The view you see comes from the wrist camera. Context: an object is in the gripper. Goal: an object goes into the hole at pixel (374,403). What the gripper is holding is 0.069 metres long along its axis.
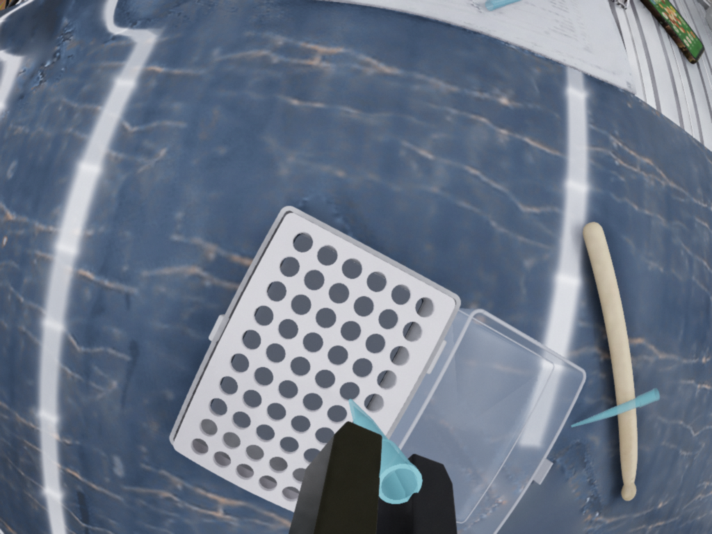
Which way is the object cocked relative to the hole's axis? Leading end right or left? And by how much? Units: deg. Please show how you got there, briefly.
Leading end at (350, 400)
50 mm back along its center line: (379, 449)
If it were straight, that would be at (362, 458)
The difference has a component of 19.0 px right
At about 4.09 px/mm, that's 19.0 / 4.09 = 4.6 mm
Its back end leans asin(4.6 / 50) = 5° that way, so its leading end points left
So: Left, 5°
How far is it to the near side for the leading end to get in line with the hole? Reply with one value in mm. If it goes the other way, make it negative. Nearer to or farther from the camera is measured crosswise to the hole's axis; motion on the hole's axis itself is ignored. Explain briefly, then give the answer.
Leading end at (350, 400), hole at (374, 403)
Gap along the axis ≈ 1.6 mm
Pushed straight in, it lands at (350, 399)
Its miss has a component of 10.2 px to the near side
Scale that way ≈ 2.43 px/mm
Offset = 10.2 / 2.43 = 4.2 mm
So: -4.2
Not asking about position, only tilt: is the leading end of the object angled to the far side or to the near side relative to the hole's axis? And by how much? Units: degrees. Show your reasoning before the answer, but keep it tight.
If it were straight, the object would be seen about 17° from end-on
It's seen about 16° from end-on
Its back end leans 17 - 16 = 1° to the near side, so its leading end points to the far side
So: Far side, 1°
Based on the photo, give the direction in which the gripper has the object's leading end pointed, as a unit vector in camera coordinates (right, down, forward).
[-0.15, 0.12, 0.98]
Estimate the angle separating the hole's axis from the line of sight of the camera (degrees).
19°
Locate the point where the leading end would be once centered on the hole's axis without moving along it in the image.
(374, 404)
